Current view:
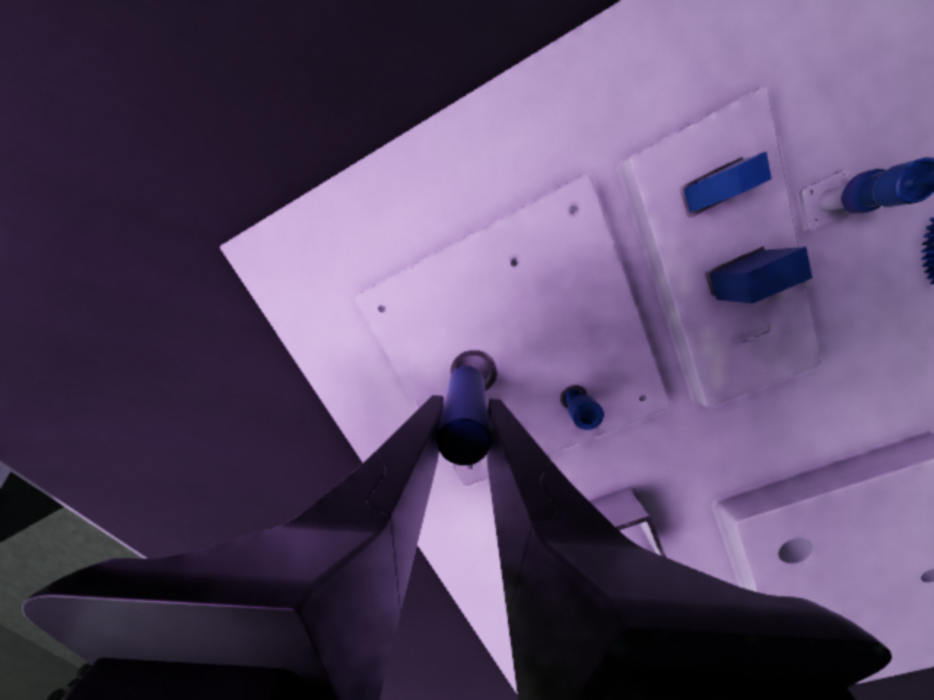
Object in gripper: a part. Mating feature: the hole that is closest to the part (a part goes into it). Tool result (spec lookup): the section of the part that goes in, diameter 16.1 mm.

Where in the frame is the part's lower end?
(466, 381)
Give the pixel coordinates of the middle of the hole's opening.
(473, 372)
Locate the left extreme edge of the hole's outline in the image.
(455, 371)
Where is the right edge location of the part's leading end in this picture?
(483, 382)
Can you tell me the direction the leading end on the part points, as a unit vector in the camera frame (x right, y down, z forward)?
[0.01, -0.26, 0.96]
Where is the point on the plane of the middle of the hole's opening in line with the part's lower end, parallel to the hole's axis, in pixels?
(466, 379)
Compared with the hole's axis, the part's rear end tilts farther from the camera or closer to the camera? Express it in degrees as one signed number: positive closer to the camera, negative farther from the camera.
0
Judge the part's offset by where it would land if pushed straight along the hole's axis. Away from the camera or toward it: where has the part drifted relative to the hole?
Away from it
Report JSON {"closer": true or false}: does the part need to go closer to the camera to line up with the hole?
{"closer": true}
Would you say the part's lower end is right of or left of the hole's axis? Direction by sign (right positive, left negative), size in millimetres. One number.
-2.9
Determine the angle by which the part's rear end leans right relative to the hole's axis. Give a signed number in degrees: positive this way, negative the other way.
1
